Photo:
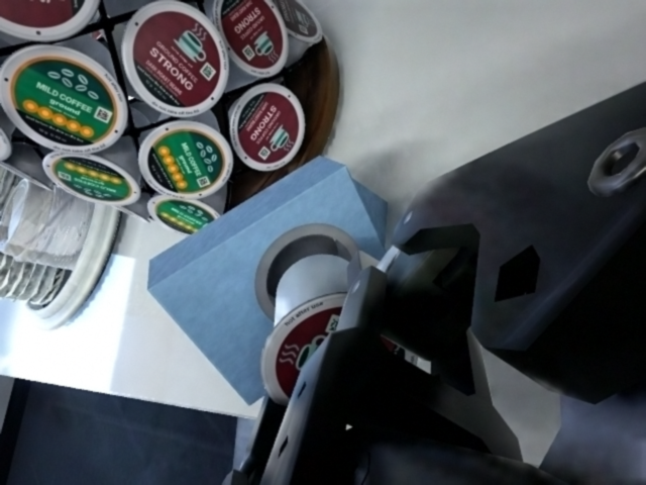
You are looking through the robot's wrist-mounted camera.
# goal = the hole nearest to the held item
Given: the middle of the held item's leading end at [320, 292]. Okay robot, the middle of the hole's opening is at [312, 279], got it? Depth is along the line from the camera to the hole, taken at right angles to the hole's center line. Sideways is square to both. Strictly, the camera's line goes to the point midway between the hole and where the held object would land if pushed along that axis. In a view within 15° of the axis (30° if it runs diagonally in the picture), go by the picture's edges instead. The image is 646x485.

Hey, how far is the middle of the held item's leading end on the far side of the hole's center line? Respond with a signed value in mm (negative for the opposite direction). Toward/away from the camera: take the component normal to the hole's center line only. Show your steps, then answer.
Leading end at [320, 292], hole at [312, 279]
Gap along the axis ≈ 7.1 mm
Pushed straight in, it lands at [314, 285]
Its miss has a component of 6.3 px away from the camera
Scale that way ≈ 2.0 px/mm
Offset = 6.3 / 2.0 = 3.2 mm
Answer: 3.2

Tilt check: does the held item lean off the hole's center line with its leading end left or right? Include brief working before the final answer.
Leading end at [320, 292]
20 mm back along its center line: [328, 319]
If it were straight, that would be at [339, 316]
The difference has a component of 10.8 px left
At about 2.74 px/mm, that's 10.8 / 2.74 = 3.9 mm
Its back end leans asin(3.9 / 20) = 11° that way, so its leading end points right
Answer: Right
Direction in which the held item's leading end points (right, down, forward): [-0.15, -0.38, 0.91]
